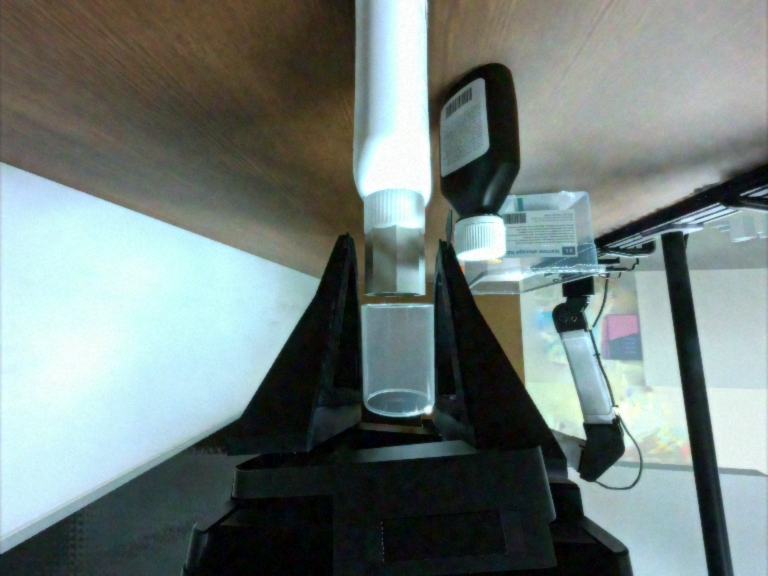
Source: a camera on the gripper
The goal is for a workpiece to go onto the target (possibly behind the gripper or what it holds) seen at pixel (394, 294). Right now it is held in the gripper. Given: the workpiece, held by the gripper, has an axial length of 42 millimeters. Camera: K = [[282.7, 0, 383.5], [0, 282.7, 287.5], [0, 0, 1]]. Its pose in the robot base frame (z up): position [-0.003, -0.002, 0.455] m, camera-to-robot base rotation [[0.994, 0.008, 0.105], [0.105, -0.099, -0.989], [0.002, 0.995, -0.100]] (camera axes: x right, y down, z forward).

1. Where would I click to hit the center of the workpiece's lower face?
(397, 304)

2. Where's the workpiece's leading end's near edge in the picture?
(397, 305)

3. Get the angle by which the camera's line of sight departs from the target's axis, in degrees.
86 degrees

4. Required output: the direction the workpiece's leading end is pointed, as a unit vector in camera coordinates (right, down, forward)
[-0.02, -1.00, 0.03]

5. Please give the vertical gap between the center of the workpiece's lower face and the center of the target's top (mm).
4 mm

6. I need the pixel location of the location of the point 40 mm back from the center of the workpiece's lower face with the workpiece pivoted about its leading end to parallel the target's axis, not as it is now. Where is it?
(397, 400)

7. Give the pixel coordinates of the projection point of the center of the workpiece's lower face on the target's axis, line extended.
(395, 304)

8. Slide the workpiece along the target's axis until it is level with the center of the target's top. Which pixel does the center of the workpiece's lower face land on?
(397, 294)

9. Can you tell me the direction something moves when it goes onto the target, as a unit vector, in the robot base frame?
[0.00, 0.00, -1.00]

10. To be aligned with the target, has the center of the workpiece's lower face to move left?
Yes

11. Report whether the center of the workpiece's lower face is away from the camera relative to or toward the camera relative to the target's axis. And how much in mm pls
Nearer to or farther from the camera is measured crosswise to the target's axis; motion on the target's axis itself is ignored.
Unclear from this view: somewhere between 18 mm toward and 5 mm away. I'd look again from closer, or from another side.

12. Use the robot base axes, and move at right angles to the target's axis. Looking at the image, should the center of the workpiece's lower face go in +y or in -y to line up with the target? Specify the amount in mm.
Can't tell exactly from this view: probably between 2 mm -y and 10 mm +y. I'd look again from closer, or from another side.

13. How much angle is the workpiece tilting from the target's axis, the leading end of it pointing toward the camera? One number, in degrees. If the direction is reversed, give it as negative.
4

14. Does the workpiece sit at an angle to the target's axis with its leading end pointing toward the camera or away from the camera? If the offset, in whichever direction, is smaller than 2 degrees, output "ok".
Toward

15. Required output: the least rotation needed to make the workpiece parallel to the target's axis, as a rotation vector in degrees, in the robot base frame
[-4, -1, 0]

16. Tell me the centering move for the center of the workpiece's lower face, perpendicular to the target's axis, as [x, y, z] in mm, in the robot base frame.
[-1.2, 1.7, 0.0]

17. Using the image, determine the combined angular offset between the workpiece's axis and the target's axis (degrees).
4 degrees
